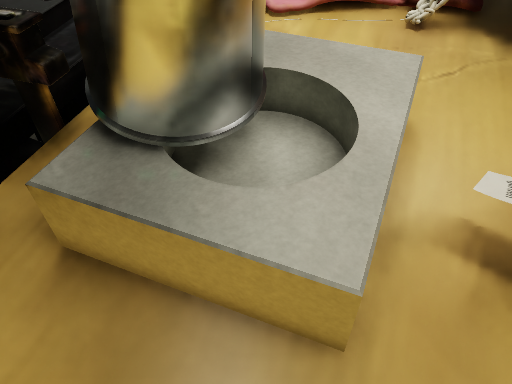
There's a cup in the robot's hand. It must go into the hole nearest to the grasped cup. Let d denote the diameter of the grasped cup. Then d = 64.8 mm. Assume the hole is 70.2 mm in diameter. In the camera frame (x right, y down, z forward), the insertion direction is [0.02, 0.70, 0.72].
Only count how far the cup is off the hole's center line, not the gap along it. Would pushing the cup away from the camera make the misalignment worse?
Yes

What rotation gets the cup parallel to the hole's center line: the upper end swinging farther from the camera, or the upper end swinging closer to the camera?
Farther

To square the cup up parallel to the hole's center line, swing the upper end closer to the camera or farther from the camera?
Farther

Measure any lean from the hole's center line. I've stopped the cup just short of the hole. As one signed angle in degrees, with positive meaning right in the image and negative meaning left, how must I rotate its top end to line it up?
-5°

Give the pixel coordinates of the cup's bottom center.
(178, 81)

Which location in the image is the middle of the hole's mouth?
(257, 116)

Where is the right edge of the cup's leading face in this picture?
(265, 80)

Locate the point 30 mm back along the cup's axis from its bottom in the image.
(171, 3)

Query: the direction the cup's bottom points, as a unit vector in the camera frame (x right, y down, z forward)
[-0.08, 0.59, 0.80]

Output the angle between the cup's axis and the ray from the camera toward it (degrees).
51°

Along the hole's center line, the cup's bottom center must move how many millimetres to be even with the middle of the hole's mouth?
6.1 mm

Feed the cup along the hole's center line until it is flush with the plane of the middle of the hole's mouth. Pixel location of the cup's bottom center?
(181, 95)
